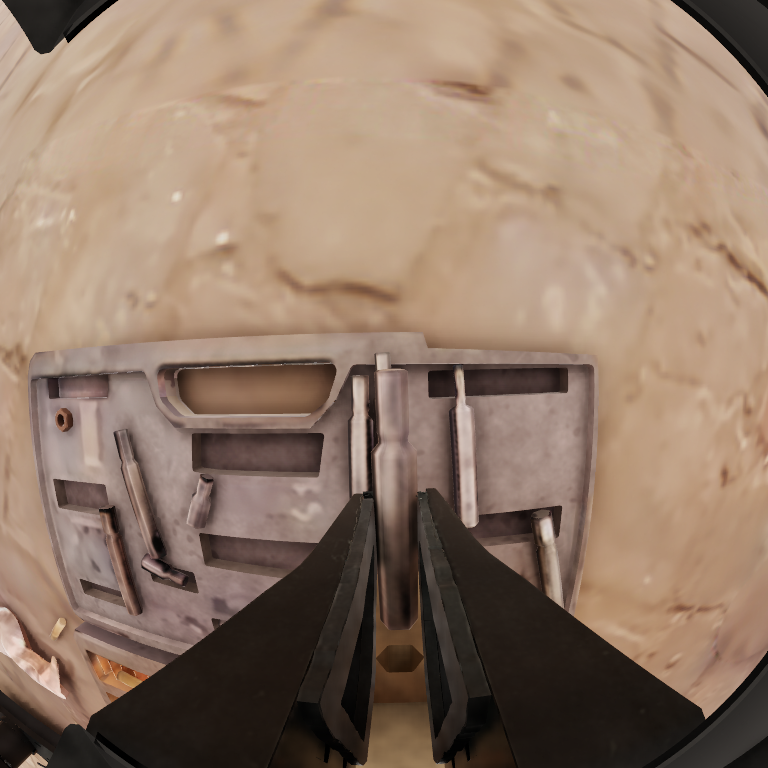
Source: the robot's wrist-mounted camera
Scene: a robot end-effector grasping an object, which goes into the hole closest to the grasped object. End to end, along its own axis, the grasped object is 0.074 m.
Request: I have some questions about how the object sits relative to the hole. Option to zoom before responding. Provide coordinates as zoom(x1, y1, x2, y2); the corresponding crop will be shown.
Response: zoom(270, 470, 480, 680)
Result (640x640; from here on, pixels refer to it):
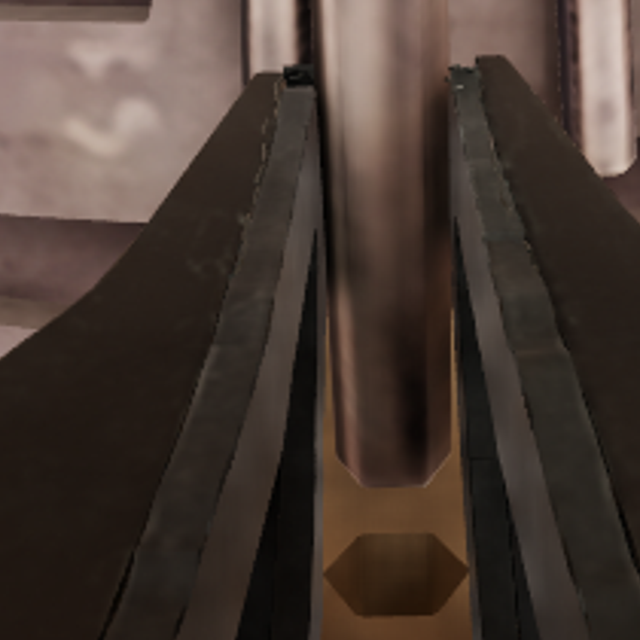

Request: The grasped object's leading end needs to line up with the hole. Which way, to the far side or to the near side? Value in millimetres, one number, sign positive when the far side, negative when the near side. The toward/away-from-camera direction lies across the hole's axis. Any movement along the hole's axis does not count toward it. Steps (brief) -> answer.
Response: Leading end at (394, 460), hole at (396, 573)
Gap along the axis ≈ 16.3 mm
Pushed straight in, it lands at (397, 575)
Its miss has a component of 1.8 px to the near side
Scale that way ≈ 6.06 px/mm
Offset = 1.8 / 6.06 = 0.3 mm
Final answer: 0.3

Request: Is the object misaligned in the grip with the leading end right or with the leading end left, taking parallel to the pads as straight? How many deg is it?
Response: 0 deg

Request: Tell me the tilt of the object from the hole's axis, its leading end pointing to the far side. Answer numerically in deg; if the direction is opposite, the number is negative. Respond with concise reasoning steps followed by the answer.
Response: Leading end at (394, 460)
30 mm back along its center line: (386, 207)
If it were straight, that would be at (386, 195)
The difference has a component of 10.8 px to the near side
At about 4.67 px/mm, that's 10.8 / 4.67 = 2.3 mm
Its tail end leans asin(2.3 / 30) = 4° that way, so its leading end points to the far side
Final answer: 4

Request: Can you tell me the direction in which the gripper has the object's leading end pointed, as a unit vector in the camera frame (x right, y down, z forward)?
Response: [0.04, 0.99, 0.10]

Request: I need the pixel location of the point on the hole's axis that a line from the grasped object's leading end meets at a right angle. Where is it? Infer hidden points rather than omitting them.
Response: (393, 459)

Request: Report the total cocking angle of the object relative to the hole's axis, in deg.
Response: 4
